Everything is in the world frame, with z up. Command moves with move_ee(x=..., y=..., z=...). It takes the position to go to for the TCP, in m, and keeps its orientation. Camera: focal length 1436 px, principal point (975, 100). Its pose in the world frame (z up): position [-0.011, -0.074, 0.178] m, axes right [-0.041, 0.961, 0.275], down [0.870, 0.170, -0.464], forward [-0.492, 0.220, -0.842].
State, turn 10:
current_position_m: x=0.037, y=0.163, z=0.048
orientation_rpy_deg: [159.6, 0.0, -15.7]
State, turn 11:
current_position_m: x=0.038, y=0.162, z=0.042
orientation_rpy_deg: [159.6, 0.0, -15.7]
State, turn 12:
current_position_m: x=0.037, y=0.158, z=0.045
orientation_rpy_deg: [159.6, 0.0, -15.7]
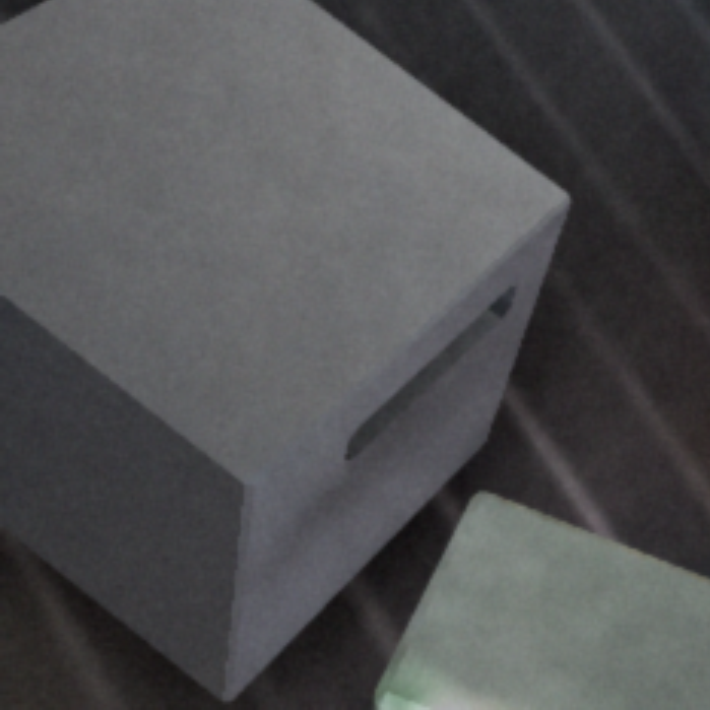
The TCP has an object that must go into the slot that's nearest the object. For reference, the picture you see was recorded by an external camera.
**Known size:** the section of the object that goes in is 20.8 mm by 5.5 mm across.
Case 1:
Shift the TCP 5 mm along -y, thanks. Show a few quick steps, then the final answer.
Now at x=0.037, y=0.158, z=0.045
Move by x=0.000, y=-0.005, z=0.000
x: 0.037 + 0.000 = 0.037
y: 0.158 - 0.005 = 0.153
z: 0.045 + 0.000 = 0.045
Answer: move_ee(x=0.037, y=0.153, z=0.045)
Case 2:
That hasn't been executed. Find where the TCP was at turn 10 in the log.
x=0.037, y=0.163, z=0.048
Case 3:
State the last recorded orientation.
[159.6, 0.0, -15.7]
